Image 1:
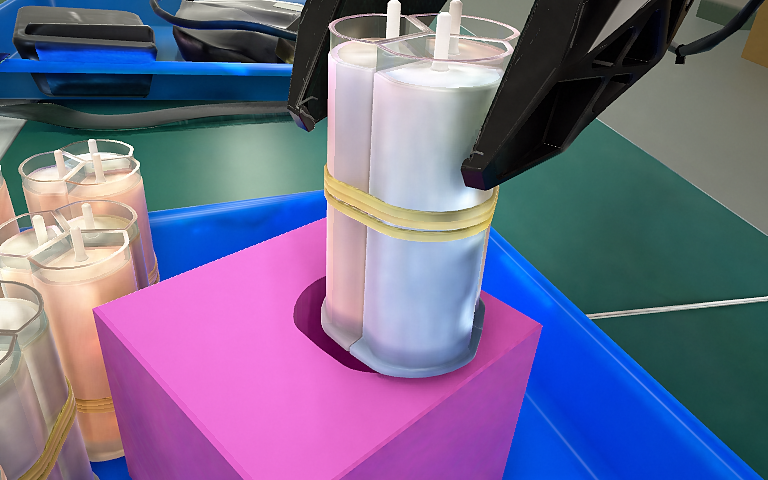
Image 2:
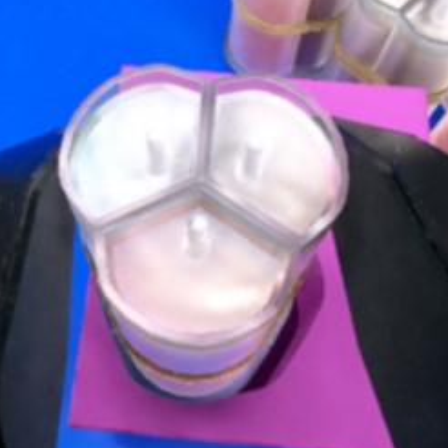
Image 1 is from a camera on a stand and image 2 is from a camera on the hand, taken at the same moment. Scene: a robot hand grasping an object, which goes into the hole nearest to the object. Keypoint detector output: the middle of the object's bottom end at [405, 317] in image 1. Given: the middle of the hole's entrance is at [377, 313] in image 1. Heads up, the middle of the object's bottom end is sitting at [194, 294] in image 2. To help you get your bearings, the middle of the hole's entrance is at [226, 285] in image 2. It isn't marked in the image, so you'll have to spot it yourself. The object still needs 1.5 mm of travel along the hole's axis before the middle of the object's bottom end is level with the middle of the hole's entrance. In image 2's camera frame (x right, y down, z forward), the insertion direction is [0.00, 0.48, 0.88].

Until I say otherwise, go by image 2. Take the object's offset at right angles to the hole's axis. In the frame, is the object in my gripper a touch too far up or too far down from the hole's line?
down
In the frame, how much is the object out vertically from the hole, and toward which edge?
2 mm, toward the bottom edge
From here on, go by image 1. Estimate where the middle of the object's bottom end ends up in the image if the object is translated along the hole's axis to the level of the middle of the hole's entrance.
[404, 322]
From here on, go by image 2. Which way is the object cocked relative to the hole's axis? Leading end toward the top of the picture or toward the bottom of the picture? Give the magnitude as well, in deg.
1.3 degrees down
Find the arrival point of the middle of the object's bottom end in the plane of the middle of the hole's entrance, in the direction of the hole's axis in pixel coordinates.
[194, 295]
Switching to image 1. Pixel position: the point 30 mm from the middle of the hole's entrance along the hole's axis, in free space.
[387, 200]
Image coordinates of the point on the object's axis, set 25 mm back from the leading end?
[413, 224]
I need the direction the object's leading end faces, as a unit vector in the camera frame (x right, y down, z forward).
[-0.05, 0.85, 0.53]
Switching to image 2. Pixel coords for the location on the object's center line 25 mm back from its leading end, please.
[196, 262]
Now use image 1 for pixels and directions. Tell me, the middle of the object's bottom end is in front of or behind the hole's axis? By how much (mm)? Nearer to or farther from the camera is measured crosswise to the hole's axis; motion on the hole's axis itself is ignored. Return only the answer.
2 mm in front
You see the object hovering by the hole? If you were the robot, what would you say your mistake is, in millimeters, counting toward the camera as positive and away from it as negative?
+2 mm
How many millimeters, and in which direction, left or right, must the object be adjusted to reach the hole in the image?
6 mm, left
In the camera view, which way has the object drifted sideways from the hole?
To the right
